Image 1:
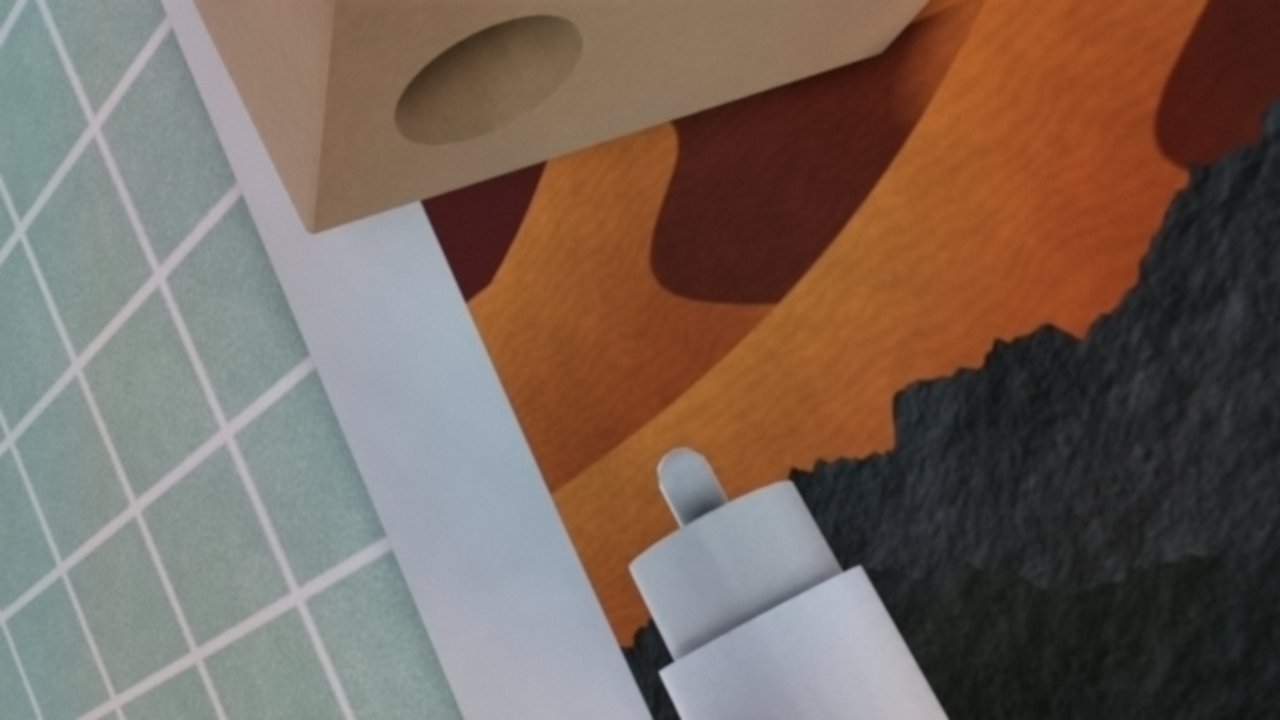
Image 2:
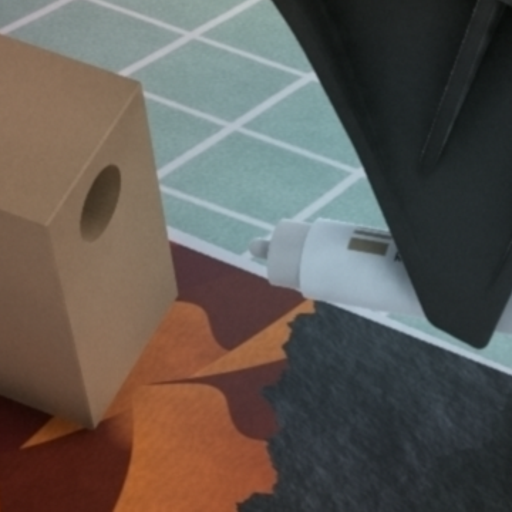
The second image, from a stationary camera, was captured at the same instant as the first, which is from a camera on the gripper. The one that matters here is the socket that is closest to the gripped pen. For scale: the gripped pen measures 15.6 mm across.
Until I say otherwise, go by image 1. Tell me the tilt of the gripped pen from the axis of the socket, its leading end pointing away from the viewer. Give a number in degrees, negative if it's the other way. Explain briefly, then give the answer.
If it were straight, the gripped pen would be seen about 87° from end-on
It's seen about 78° from end-on
Its rear end leans 87 - 78 = 9° toward the viewer, so its leading end points away from the viewer
So: 9
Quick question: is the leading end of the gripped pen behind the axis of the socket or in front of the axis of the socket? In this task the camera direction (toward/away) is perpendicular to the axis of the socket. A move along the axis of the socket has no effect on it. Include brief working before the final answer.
Image 1: leading end at (671, 451), socket at (490, 84)
Image 2: leading end at (249, 246), socket at (100, 203)
Let g be the gap along the axis, d the offset away from image 1's camera, and s the offset to the right in image 1
s ≈ -1.1 mm
In image 1 it looks 28.4 mm out along the axis: 0.9 g + 0.44 d = 28.4
In image 2 it looks -2.0 mm across the axis (down is positive): 0.99 d + 0.1 s = -2.0
Solving: g = 32.5 mm, d = -1.9 mm
So: in front
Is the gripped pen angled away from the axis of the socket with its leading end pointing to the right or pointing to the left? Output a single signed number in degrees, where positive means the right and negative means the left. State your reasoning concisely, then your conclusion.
Leading end at (671, 451)
10 mm back along its center line: (737, 576)
If it were straight, that would be at (738, 575)
The difference has a component of 1.0 px to the left
At about 14.18 px/mm, that's 1.0 / 14.18 = 0.1 mm
Its rear end leans asin(0.1 / 10) = 1° that way, so its leading end points to the right
So: 1
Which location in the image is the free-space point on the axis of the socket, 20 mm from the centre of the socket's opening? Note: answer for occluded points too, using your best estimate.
(607, 301)
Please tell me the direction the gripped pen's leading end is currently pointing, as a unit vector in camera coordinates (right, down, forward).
[-0.45, -0.84, 0.30]
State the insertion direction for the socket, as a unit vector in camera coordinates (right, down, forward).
[-0.47, -0.87, 0.15]
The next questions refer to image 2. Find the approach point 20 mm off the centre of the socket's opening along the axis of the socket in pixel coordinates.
(190, 235)
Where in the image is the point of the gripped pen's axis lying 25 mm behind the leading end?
(371, 268)
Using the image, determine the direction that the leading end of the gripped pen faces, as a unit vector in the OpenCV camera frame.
[-0.95, -0.17, 0.28]
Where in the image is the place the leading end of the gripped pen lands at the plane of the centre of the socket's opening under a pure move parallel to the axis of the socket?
(102, 193)
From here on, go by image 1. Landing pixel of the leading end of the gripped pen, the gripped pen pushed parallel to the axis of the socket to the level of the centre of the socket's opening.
(473, 81)
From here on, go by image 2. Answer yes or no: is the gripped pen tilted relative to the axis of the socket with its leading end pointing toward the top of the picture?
no
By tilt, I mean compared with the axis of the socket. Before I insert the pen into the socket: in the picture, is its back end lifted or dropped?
Lifted
